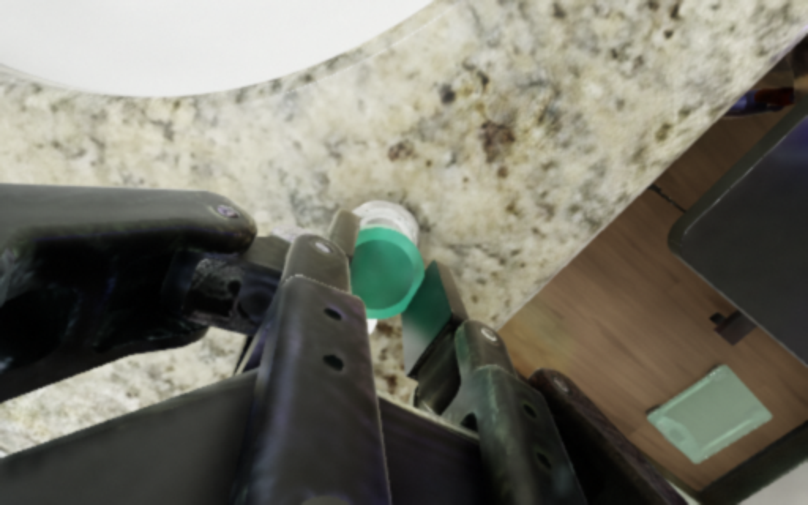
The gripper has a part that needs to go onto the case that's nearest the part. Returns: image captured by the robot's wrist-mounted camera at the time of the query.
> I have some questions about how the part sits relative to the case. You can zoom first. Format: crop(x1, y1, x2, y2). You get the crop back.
crop(280, 170, 450, 340)
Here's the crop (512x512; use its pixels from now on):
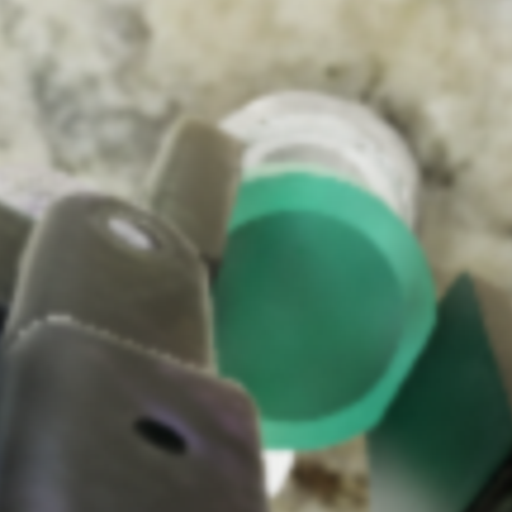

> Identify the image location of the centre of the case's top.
(302, 230)

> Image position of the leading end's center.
(290, 295)

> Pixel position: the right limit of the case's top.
(409, 245)

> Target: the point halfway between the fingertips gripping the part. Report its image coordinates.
(313, 273)

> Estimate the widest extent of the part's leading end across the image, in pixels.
270 px

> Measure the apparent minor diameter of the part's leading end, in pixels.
260 px

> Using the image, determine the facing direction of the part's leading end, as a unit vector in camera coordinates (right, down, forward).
[-0.12, -0.23, 0.97]

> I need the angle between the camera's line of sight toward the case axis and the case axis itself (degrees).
20°

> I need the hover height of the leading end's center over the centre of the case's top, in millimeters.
15.0 mm

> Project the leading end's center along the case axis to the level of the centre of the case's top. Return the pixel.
(297, 248)

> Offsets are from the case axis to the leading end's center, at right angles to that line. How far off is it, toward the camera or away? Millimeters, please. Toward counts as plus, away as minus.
-2.4 mm

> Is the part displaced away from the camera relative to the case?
Yes

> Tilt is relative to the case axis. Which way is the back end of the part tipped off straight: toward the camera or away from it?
The back end is tipped toward the camera.

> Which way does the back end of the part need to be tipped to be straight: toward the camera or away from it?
The back end needs to be tipped away from the camera.
